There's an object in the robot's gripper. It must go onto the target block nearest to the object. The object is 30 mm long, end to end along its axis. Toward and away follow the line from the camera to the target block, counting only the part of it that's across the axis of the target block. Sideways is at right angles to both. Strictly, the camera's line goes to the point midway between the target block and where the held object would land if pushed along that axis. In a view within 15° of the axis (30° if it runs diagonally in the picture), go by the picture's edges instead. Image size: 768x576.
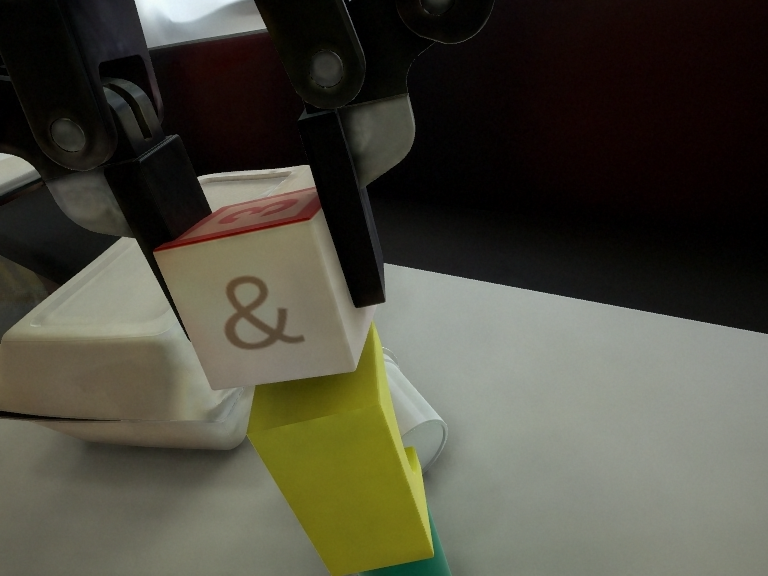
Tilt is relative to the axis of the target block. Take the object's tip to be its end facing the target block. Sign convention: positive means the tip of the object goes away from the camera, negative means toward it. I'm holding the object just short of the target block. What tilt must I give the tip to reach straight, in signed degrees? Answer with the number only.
11.6
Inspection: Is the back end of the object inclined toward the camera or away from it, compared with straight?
The back end is inclined 11.6° away from the camera.
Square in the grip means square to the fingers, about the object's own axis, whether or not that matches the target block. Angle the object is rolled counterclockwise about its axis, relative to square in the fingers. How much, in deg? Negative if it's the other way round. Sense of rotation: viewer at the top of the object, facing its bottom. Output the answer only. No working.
-7.1
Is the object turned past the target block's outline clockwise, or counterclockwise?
clockwise
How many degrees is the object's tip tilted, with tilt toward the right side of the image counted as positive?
-4.4°
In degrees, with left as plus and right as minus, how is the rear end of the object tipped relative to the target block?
-4.4°
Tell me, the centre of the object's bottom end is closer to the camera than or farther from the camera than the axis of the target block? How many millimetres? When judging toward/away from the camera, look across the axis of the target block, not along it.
Farther, 0.4 mm
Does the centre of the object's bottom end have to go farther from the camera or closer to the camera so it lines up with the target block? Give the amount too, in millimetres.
Closer, 0.4 mm
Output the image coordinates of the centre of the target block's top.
(314, 370)
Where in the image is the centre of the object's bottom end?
(302, 343)
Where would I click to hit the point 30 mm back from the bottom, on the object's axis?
(258, 211)
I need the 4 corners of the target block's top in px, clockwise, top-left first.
(261, 343), (373, 317), (381, 404), (243, 435)
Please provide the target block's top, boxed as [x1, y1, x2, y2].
[243, 317, 381, 435]
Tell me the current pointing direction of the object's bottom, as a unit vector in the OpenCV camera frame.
[0.23, 0.90, 0.37]
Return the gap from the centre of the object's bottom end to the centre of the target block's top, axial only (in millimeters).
8.0 mm
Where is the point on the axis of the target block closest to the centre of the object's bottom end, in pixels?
(303, 344)
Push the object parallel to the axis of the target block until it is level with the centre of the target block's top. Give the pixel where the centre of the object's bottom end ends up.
(314, 369)
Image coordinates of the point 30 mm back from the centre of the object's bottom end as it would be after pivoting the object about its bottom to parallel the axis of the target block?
(250, 223)
